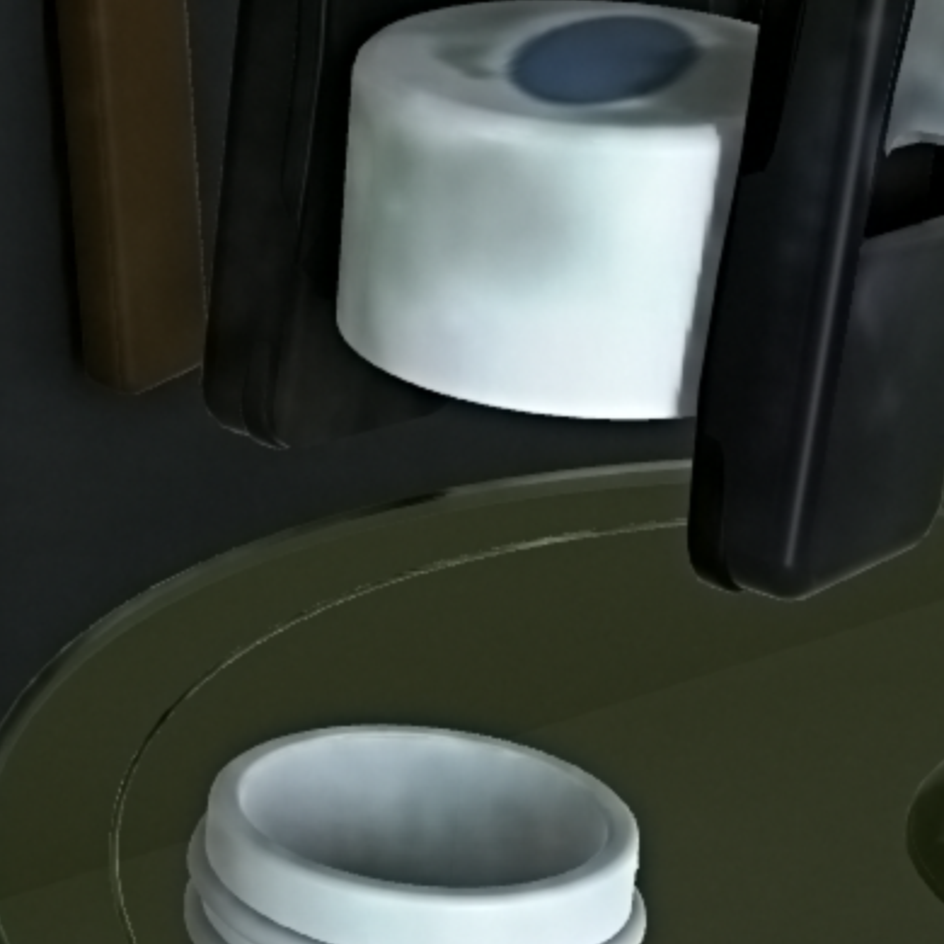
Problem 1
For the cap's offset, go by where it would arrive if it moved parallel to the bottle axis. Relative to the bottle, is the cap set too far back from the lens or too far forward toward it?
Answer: Too far back from the lens, 10.4 mm.

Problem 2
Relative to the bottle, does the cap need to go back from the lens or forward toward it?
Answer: Forward toward the lens, 10.4 mm.

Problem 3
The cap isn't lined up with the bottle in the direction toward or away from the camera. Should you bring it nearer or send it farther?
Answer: Nearer

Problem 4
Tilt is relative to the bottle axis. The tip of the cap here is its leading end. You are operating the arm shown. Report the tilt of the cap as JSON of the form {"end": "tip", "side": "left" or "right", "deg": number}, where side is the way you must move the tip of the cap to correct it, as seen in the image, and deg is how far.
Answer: {"end": "tip", "side": "left", "deg": 2}

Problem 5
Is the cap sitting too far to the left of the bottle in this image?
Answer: No

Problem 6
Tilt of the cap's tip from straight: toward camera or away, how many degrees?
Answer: Away, 4°
